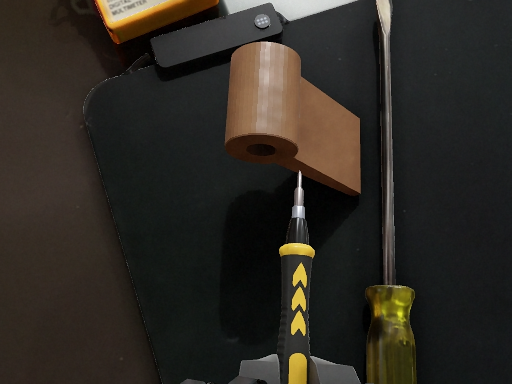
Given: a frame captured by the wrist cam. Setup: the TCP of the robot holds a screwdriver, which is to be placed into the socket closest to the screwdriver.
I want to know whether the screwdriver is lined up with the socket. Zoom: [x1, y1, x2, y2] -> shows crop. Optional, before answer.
[230, 30, 430, 230]
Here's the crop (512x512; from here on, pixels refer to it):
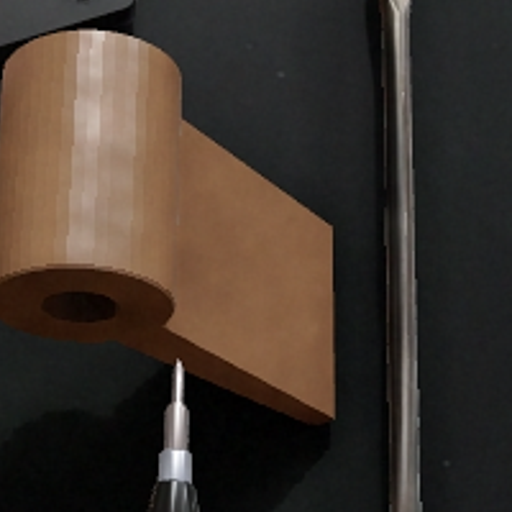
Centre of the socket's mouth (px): [80, 307]
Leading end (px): [178, 359]
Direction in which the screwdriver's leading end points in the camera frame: [0.06, -0.95, 0.31]

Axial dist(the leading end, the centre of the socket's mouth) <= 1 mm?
No
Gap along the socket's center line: 10.1 mm
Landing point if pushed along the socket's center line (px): [180, 305]

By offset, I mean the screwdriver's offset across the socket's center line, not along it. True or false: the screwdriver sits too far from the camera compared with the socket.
False

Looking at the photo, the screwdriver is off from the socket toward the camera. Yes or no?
Yes

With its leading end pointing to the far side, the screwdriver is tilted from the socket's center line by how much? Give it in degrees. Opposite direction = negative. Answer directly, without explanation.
-1

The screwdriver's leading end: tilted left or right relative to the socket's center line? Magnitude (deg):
0 degrees
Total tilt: 1 degree
